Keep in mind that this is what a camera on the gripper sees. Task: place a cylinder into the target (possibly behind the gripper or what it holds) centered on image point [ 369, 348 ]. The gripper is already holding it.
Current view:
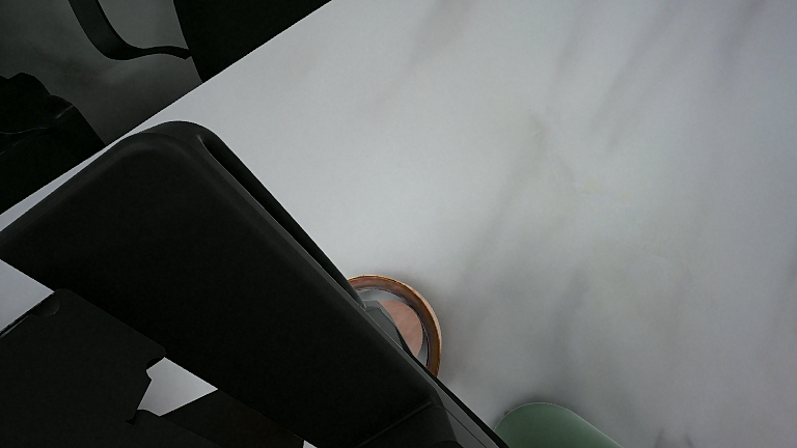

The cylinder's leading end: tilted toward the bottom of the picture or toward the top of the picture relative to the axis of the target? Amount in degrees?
up, 1.2°

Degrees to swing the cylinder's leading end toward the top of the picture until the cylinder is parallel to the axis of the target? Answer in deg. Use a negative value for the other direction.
-1.2

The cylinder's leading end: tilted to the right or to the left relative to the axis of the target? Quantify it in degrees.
right, 6.7°

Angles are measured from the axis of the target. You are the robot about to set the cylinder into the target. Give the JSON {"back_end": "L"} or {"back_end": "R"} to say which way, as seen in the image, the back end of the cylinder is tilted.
{"back_end": "L"}

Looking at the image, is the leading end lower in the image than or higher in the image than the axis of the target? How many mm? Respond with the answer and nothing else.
higher, 10.2 mm

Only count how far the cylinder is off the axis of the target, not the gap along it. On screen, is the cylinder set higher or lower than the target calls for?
higher

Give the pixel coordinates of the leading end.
[389, 334]

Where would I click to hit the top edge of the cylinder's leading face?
[389, 299]

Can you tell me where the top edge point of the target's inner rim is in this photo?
[370, 288]

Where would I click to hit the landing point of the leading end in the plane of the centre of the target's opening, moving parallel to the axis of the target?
[390, 332]

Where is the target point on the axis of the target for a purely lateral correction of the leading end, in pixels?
[367, 350]
